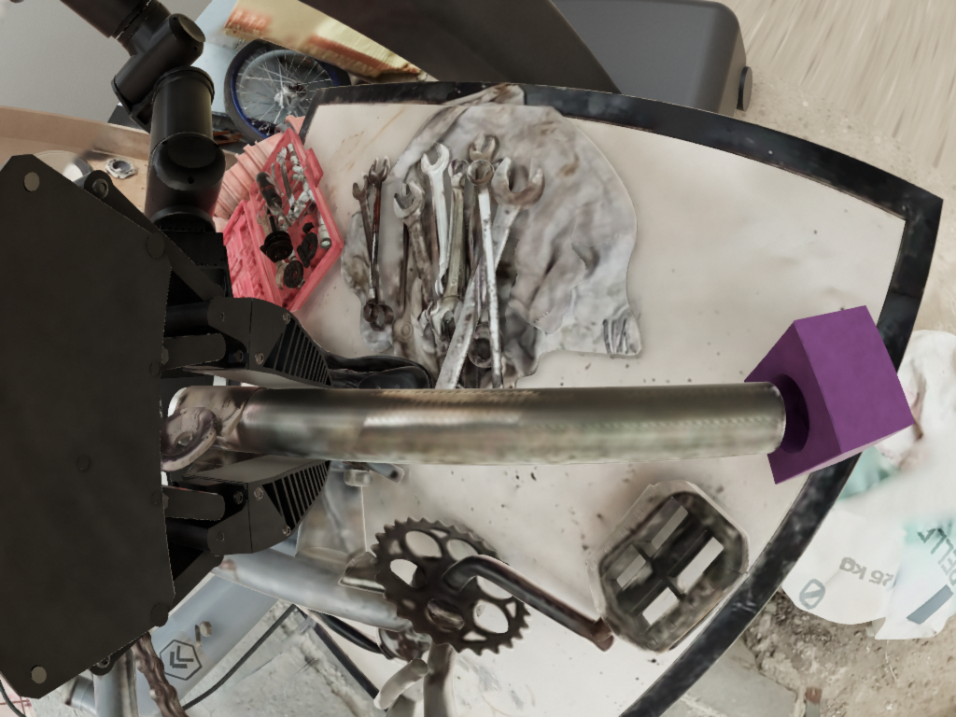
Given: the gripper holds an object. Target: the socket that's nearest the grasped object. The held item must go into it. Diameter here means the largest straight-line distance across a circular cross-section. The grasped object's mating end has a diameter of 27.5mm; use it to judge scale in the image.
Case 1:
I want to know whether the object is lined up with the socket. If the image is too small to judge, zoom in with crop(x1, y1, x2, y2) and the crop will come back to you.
crop(500, 220, 950, 670)
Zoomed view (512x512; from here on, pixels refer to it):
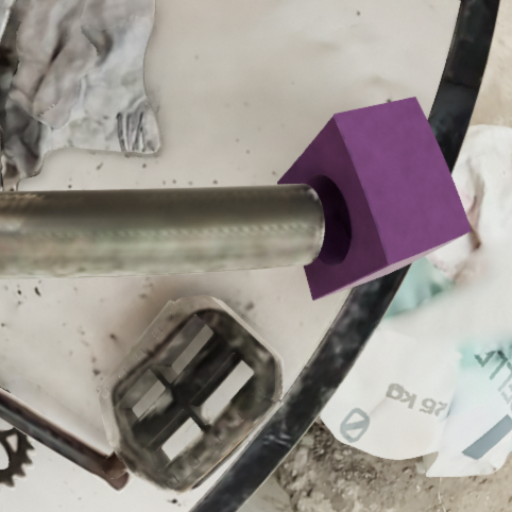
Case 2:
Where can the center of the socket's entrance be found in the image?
(325, 220)
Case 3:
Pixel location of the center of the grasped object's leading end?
(304, 224)
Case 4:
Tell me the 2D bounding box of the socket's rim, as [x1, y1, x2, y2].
[302, 174, 351, 265]
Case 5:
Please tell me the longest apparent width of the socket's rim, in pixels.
93
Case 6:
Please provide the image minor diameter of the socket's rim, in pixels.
46
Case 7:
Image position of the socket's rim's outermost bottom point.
(334, 266)
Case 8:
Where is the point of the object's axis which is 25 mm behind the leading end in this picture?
(241, 228)
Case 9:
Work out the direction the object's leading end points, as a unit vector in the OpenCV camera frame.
[0.99, -0.02, -0.12]
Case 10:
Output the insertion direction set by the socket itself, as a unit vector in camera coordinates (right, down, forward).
[0.98, -0.18, -0.10]
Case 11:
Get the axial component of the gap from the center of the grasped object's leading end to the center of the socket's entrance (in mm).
7.8
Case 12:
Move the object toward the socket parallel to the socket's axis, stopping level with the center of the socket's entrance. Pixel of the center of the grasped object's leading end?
(322, 219)
